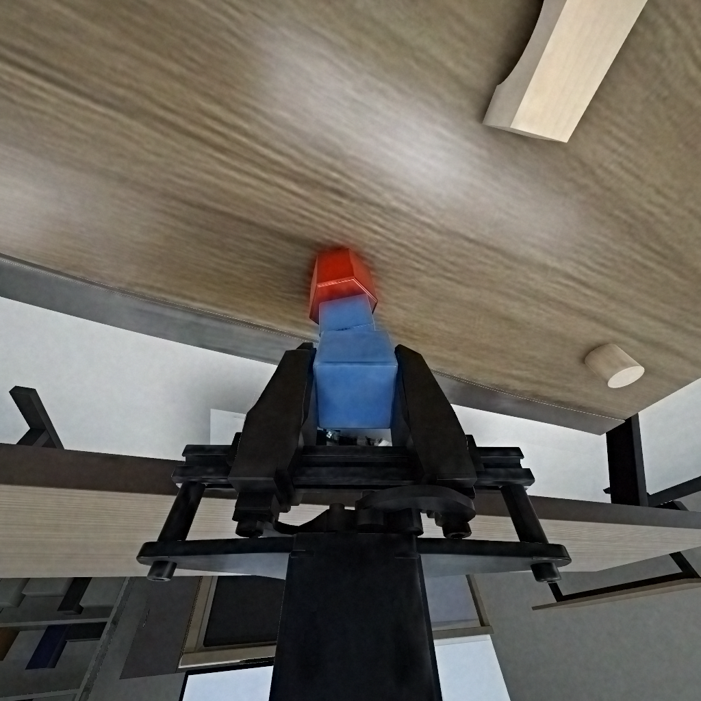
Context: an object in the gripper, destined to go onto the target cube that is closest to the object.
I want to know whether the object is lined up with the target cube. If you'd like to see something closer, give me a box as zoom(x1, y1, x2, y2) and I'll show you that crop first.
zoom(250, 280, 480, 510)
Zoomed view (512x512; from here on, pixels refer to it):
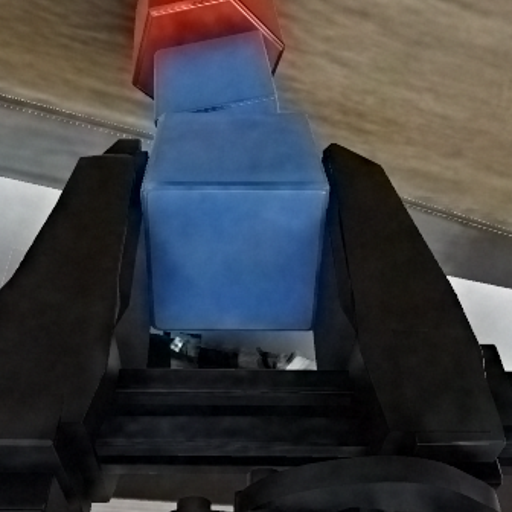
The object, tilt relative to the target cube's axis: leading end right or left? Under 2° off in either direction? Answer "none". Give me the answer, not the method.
Right
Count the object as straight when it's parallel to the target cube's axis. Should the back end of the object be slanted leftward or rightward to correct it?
It should be slanted rightward.
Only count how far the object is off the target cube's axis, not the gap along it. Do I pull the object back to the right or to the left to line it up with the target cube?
left
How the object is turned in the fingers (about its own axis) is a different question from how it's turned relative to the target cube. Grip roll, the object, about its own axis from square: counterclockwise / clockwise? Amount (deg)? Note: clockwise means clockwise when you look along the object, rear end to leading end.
0°
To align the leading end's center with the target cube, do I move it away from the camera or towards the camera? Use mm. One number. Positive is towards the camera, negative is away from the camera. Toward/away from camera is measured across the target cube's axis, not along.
-8.2
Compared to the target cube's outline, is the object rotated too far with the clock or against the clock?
with
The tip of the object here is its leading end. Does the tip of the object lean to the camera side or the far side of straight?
It leans to the far side, by 16°.
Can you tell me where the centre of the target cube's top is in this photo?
(226, 156)
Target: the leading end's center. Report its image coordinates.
(232, 178)
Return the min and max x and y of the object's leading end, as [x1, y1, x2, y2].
[158, 112, 307, 239]
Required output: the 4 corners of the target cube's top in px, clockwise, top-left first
(151, 118), (277, 94), (291, 189), (181, 209)
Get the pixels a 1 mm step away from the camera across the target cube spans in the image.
3.1
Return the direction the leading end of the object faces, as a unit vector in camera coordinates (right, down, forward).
[0.00, -0.44, 0.90]
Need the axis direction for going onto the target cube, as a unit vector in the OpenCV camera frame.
[-0.07, -0.67, 0.74]
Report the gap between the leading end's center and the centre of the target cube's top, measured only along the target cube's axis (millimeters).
16.2
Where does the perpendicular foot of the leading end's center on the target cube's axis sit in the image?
(231, 206)
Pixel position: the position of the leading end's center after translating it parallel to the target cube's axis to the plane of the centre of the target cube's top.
(226, 129)
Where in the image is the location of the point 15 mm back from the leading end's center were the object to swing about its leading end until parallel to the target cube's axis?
(238, 233)
